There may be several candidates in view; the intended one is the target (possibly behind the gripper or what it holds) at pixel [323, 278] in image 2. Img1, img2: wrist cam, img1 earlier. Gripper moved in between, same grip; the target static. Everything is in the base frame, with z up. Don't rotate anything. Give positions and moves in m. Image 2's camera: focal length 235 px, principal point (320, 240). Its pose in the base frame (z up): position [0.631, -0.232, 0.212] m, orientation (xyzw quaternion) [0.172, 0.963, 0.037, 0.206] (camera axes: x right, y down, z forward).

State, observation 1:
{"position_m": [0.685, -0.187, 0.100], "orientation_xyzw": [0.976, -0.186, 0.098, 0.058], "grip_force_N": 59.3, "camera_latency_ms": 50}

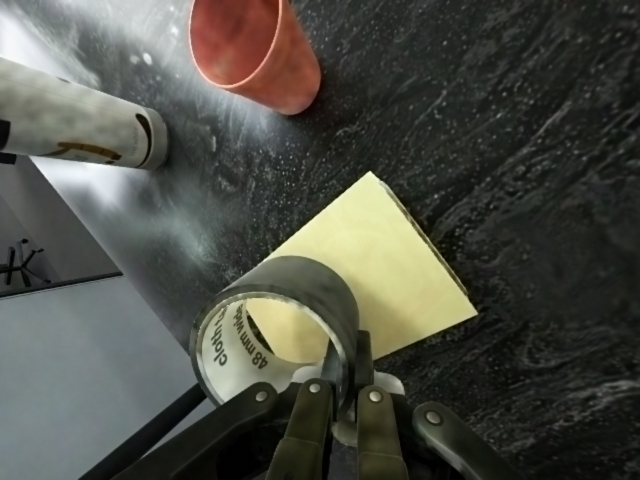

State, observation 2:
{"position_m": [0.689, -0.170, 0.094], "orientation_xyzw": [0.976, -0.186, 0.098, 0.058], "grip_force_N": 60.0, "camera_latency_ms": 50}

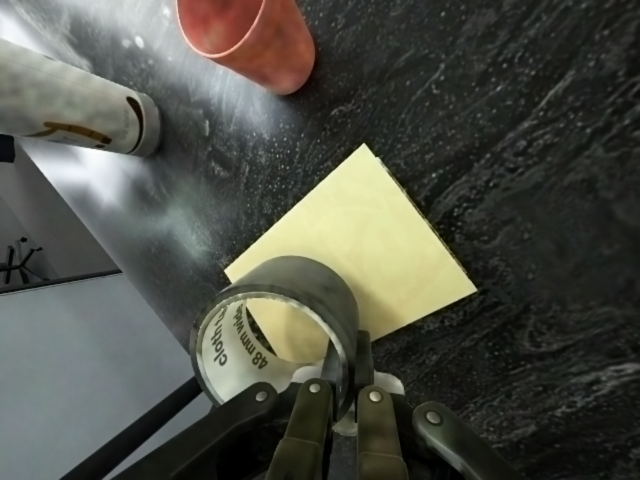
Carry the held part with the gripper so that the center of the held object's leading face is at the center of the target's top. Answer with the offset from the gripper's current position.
[-0.022, -0.017, -0.017]
